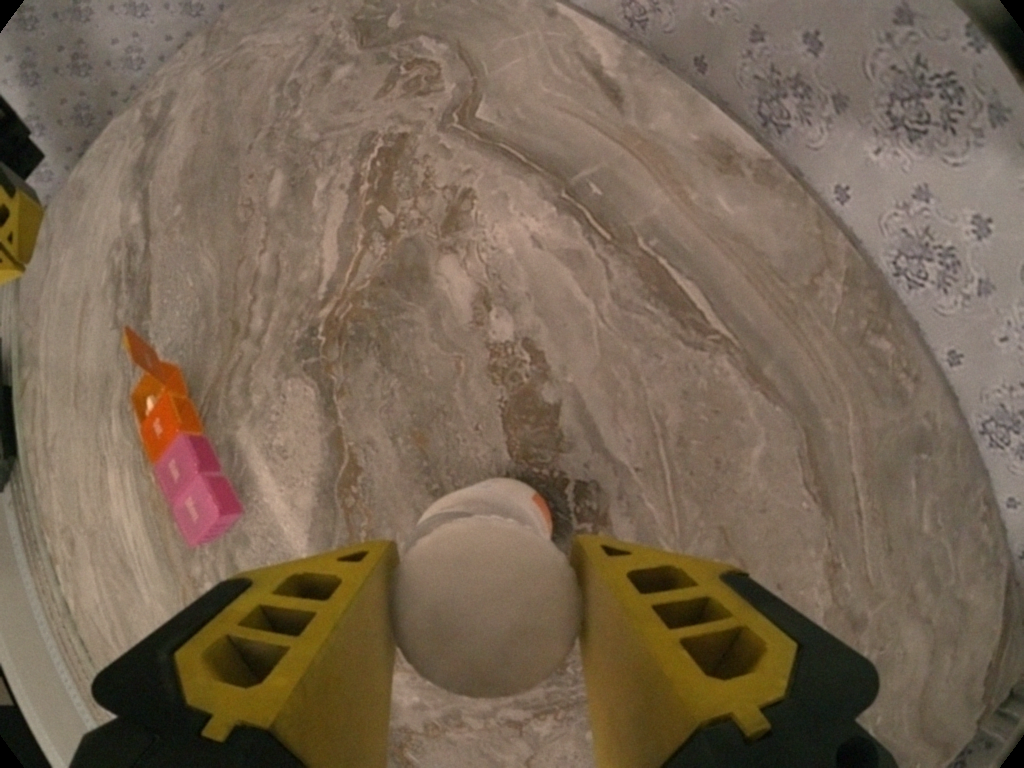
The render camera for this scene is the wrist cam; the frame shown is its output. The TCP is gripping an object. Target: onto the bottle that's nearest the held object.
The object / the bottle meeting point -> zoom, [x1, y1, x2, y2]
[340, 398, 710, 768]
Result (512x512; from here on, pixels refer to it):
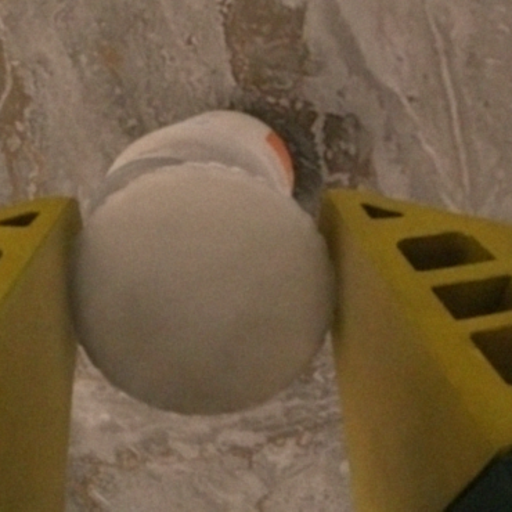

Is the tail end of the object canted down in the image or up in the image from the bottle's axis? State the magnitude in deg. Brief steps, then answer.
Leading end at (201, 278)
10 mm back along its center line: (200, 290)
If it were straight, that would be at (189, 298)
The difference has a component of 8.5 px up in the image
At about 5.68 px/mm, that's 8.5 / 5.68 = 1.5 mm
Its tail end leans asin(1.5 / 10) = 9° that way, so its leading end points down in the image
Final answer: up, 9 degrees

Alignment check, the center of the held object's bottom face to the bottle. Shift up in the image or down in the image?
up

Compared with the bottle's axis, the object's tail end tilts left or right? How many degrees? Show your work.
Leading end at (201, 278)
10 mm back along its center line: (200, 290)
If it were straight, that would be at (189, 298)
The difference has a component of 11.4 px right
At about 6.3 px/mm, that's 11.4 / 6.3 = 1.8 mm
Its tail end leans asin(1.8 / 10) = 10° that way, so its leading end points left
Final answer: right, 10 degrees
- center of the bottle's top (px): (166, 244)
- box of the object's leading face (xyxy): [83, 162, 319, 385]
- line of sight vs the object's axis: 12 degrees
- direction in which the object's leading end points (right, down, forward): [-0.05, 0.30, 0.95]
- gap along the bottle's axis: 12.1 mm
